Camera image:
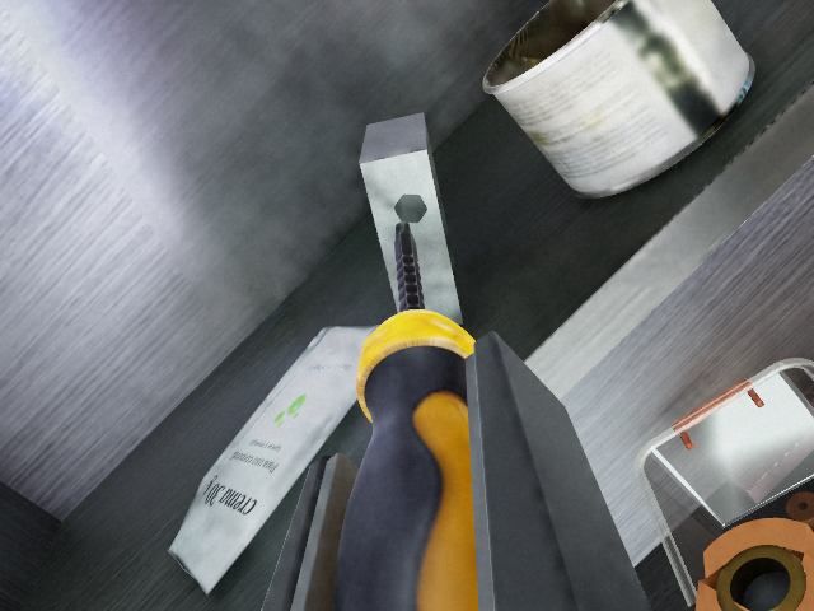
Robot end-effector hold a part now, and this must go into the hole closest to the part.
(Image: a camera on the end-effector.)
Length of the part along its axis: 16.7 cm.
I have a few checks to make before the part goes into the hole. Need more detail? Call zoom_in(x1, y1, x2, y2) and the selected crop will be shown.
zoom_in(340, 140, 470, 270)
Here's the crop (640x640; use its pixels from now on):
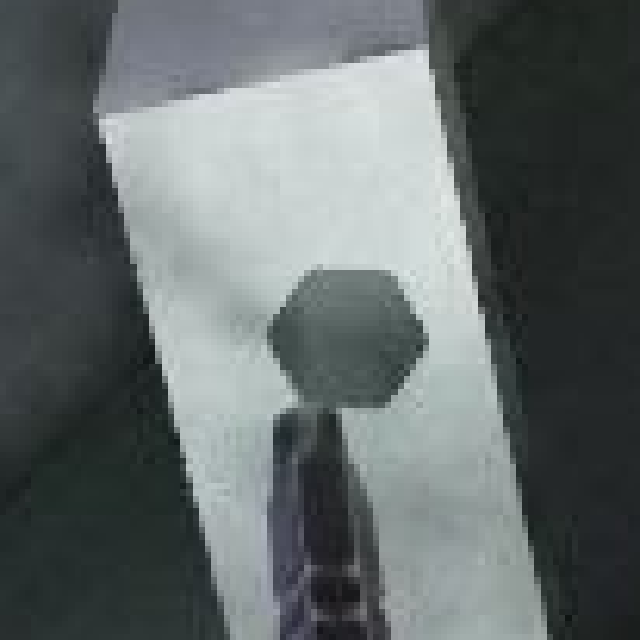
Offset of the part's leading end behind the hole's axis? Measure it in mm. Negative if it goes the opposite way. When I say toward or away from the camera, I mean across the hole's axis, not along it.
2.8
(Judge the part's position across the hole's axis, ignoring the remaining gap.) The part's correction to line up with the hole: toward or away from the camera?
Toward
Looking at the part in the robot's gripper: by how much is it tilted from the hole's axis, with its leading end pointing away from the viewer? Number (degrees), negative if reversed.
-4
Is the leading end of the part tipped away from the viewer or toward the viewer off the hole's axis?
toward
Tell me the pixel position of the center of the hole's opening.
[347, 338]
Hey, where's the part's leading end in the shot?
[308, 409]
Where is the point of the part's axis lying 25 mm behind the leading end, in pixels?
[330, 603]
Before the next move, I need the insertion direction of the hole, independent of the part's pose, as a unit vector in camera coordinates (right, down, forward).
[0.00, -0.46, 0.89]
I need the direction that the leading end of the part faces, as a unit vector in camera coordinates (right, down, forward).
[-0.05, -0.52, 0.86]
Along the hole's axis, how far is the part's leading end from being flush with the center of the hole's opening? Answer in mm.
4.7 mm
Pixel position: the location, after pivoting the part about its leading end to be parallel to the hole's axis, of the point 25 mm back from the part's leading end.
[305, 575]
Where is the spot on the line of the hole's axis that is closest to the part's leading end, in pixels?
[347, 365]
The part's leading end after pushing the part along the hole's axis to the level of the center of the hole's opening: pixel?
[308, 381]
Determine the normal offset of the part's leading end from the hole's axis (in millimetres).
3.6 mm
